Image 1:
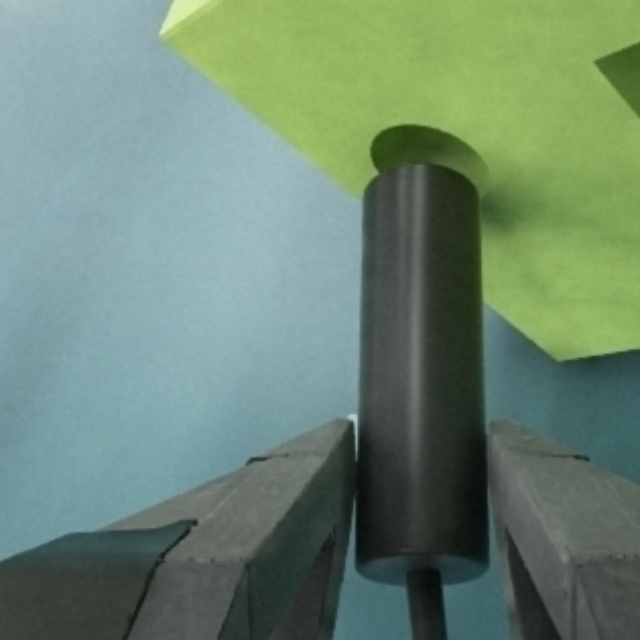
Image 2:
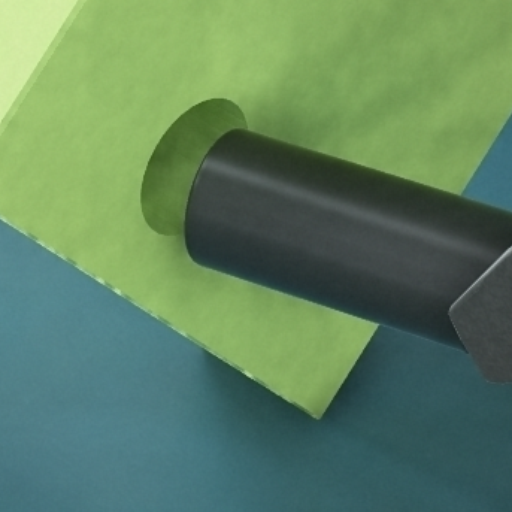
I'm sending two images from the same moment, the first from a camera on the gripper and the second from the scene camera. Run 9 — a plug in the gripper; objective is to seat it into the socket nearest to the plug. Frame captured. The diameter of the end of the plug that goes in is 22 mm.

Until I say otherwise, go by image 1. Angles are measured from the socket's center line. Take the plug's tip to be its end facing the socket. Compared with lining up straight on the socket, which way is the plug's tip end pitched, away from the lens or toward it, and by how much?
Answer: Away from the lens, 5°
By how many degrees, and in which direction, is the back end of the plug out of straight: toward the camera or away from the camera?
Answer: 5°, toward the camera
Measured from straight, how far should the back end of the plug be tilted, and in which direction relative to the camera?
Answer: 5°, away from the camera
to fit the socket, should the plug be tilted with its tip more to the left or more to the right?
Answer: right
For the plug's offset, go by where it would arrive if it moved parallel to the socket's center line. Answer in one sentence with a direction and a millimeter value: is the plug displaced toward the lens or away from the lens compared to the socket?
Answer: It is displaced 2 mm away from the lens.
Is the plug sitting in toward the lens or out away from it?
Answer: out
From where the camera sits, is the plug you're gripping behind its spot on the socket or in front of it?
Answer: Behind
